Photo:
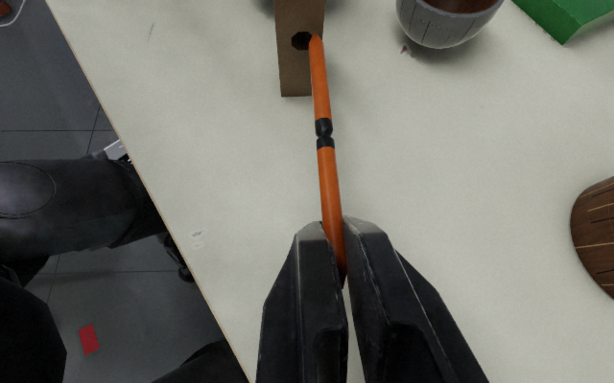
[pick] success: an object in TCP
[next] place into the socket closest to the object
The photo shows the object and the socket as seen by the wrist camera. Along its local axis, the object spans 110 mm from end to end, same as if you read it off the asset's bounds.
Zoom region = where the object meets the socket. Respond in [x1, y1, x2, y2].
[260, 0, 380, 120]
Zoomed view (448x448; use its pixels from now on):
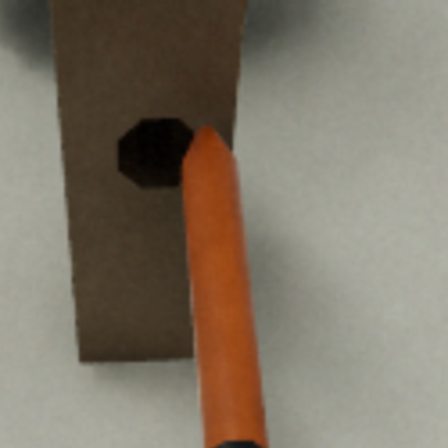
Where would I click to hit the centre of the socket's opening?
[159, 154]
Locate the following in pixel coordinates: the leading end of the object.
[206, 135]
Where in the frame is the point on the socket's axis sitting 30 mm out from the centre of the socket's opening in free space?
[176, 349]
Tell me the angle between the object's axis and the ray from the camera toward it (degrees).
38
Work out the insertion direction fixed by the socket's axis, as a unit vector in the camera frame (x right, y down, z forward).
[-0.07, -0.93, 0.36]
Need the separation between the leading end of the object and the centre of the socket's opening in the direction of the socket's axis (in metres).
0.0028
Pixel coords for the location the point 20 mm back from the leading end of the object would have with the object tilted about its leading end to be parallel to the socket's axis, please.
[220, 266]
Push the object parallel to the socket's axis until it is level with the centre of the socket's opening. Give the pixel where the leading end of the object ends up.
[204, 119]
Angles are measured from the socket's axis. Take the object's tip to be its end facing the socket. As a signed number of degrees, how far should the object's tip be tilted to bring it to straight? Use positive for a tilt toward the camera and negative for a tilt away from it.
+4°
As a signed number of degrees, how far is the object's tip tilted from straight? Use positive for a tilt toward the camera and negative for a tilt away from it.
-4°
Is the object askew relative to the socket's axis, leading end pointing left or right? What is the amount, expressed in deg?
1° right
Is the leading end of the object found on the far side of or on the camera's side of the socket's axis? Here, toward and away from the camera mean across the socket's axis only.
camera's side
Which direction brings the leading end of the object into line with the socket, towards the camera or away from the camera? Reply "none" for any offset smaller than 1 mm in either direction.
away
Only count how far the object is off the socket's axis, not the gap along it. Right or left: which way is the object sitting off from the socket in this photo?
right
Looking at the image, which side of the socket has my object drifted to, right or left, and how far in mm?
Right, 5.9 mm
